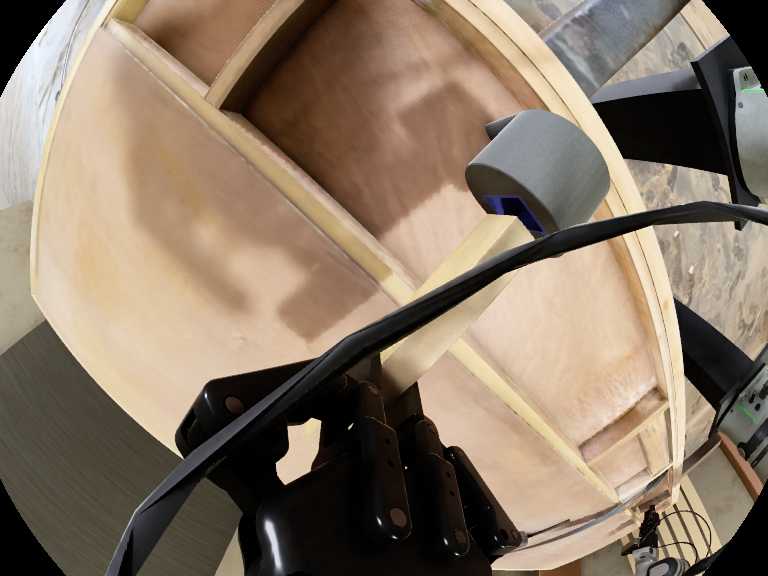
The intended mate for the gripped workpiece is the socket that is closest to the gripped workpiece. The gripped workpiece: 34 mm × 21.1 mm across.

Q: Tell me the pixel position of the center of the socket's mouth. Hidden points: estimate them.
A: [512, 213]
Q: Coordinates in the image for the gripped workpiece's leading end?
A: [512, 228]
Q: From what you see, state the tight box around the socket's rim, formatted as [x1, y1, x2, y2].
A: [484, 197, 543, 232]
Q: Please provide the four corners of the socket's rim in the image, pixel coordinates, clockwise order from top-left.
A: [484, 197], [518, 197], [543, 232], [507, 225]
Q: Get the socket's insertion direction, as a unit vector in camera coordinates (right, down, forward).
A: [0.68, -0.72, -0.11]
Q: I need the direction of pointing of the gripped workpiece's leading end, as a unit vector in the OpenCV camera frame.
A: [0.67, -0.74, -0.12]
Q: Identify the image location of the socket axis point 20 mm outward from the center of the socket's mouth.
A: [489, 239]
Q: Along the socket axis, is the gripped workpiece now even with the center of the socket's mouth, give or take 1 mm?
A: No
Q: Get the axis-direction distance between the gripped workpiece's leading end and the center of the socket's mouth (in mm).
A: 6 mm
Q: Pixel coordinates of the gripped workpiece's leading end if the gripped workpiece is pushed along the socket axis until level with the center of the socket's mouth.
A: [518, 220]
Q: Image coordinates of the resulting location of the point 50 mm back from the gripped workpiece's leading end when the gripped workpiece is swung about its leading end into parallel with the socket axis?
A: [450, 296]
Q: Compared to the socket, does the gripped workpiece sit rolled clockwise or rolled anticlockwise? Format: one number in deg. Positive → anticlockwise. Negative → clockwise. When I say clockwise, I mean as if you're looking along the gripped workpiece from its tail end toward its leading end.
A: 2
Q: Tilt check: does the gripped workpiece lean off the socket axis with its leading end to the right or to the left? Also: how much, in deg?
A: Left, 1 deg
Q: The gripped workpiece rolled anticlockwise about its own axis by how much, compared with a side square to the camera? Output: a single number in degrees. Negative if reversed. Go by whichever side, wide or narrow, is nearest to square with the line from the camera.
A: -25
